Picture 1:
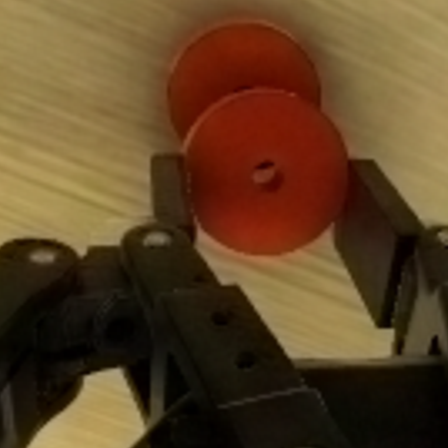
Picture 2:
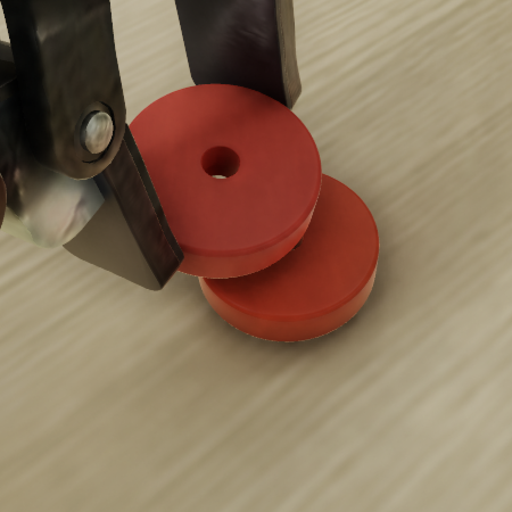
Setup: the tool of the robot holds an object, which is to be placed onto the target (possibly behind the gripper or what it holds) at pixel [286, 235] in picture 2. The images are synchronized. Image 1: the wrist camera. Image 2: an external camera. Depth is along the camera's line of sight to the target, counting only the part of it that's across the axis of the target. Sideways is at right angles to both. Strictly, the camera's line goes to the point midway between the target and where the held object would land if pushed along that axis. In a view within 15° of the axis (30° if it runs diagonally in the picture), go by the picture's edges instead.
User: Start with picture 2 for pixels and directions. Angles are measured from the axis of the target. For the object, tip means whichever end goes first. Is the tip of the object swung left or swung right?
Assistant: It's swung left.
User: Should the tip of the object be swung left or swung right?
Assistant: It should be swung right.
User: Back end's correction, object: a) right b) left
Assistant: b
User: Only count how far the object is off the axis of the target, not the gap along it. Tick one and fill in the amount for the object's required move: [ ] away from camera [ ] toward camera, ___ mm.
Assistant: Toward camera, 4.1 mm
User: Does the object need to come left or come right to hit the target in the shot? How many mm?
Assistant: Right, 12.5 mm
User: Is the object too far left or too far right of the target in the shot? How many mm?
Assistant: Left, 12.5 mm
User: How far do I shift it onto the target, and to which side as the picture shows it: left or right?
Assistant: 12.5 mm to the right
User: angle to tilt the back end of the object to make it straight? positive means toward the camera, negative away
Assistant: -7°
